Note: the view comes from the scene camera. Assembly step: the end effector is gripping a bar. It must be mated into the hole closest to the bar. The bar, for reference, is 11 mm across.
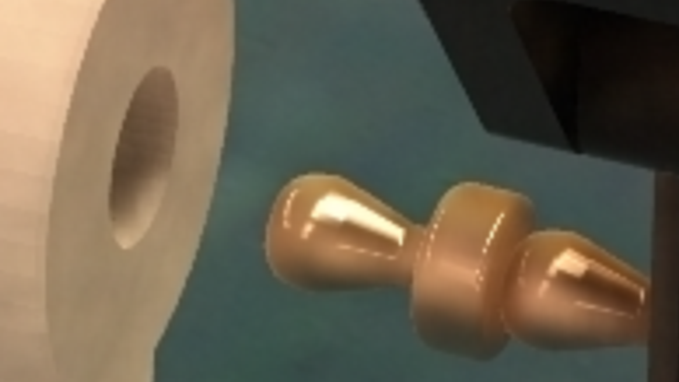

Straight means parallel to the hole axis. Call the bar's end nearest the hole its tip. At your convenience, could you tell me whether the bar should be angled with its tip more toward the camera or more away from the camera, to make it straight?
Toward

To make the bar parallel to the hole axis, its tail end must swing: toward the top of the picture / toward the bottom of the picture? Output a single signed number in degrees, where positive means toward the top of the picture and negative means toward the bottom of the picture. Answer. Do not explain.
+2
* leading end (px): [278, 223]
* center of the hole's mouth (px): [144, 156]
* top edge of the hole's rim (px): [163, 64]
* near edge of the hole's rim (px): [115, 149]
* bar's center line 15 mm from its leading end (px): [496, 277]
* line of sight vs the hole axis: 72 degrees
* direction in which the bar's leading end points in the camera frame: [-0.91, -0.24, 0.33]
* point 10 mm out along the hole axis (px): [288, 186]
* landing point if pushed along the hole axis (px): [137, 193]
